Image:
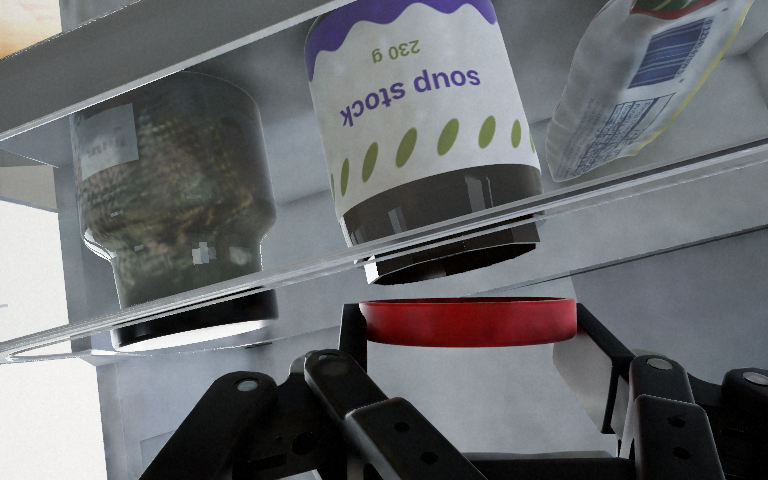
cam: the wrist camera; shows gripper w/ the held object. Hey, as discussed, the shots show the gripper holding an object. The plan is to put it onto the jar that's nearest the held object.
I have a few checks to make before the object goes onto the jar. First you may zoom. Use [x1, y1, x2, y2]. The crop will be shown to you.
[260, 80, 660, 480]
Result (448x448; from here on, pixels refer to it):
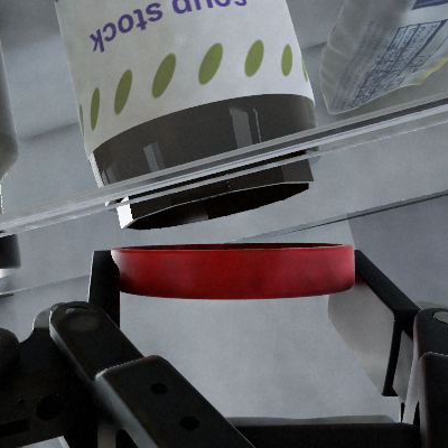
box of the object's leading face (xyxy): [111, 242, 353, 250]
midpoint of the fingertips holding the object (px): [221, 274]
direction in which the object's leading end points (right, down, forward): [-0.02, -1.00, 0.09]
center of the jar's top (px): [217, 209]
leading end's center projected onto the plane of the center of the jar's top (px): [219, 204]
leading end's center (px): [228, 246]
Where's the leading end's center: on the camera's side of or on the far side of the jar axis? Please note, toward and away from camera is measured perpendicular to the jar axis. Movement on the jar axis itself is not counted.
camera's side
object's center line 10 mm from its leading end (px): [229, 283]
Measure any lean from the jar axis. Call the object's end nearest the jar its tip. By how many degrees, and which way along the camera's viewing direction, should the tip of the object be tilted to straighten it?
4° away from the camera
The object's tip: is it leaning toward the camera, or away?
toward
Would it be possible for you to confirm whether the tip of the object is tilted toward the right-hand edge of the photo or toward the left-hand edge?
It is tilted toward the right-hand edge.
